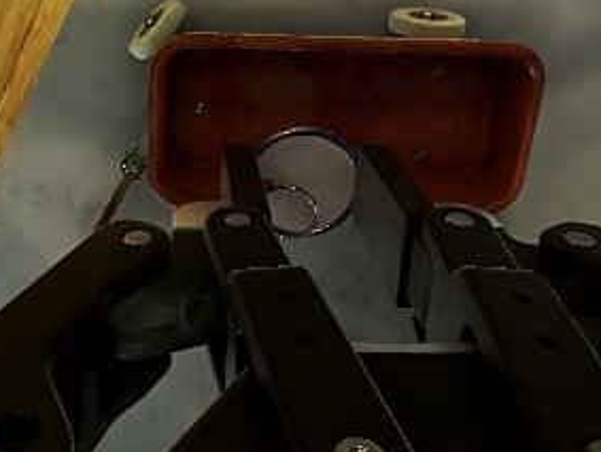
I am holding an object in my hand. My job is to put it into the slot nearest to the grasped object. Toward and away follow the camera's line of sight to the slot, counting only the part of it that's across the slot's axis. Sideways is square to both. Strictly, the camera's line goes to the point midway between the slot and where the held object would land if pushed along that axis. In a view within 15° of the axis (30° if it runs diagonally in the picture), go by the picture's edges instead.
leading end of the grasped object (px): (297, 181)
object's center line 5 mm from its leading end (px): (300, 192)
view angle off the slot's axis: 27 deg
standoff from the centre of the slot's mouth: 10.8 mm
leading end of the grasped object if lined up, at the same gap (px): (351, 149)
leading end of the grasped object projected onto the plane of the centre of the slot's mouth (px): (290, 162)
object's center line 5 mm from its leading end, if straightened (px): (300, 191)
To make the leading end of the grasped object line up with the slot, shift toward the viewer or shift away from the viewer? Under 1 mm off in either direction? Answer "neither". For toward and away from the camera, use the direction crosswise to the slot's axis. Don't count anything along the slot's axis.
toward
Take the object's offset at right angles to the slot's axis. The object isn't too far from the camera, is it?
Yes, it is.
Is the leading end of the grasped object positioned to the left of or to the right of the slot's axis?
left
